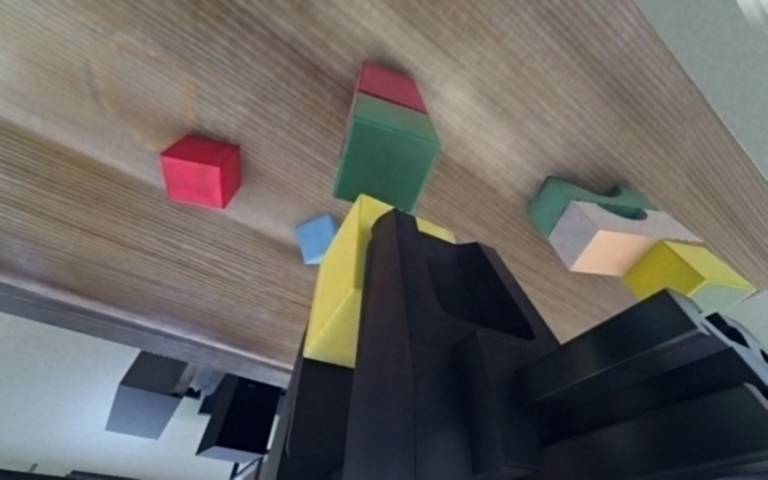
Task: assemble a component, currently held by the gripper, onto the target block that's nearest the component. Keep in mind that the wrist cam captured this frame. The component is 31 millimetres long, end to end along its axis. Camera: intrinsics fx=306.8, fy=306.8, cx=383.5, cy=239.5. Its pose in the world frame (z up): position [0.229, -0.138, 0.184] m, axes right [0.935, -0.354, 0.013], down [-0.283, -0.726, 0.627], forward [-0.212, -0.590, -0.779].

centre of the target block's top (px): (384,173)
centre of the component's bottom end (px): (384,247)
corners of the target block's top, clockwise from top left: (351,115), (443,144), (410,219), (331,199)
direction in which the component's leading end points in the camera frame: [-0.01, -0.68, 0.73]
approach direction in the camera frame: [-0.01, -0.63, 0.78]
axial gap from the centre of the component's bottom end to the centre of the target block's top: 24 mm
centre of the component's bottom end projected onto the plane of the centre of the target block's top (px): (383,203)
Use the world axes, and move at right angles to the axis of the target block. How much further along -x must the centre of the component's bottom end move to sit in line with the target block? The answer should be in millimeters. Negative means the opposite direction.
-4
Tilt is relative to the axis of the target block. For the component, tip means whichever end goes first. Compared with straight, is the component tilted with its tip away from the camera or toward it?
It's tilted with its tip toward the camera.
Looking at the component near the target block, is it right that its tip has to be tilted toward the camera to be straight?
No
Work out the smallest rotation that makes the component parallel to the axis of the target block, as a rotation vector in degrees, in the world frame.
[-4, 2, 0]
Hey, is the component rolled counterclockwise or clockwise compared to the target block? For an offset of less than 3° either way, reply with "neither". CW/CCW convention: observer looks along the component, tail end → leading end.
clockwise
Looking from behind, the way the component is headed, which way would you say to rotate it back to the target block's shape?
Counterclockwise.
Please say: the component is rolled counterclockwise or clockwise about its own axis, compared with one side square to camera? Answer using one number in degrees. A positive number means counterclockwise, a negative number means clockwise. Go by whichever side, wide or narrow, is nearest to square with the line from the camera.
-29
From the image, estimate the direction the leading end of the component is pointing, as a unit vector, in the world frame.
[0.03, 0.07, -1.00]
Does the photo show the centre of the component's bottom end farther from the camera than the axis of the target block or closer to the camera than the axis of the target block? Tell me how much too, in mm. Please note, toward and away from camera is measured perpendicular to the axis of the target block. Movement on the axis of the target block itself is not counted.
12 mm farther
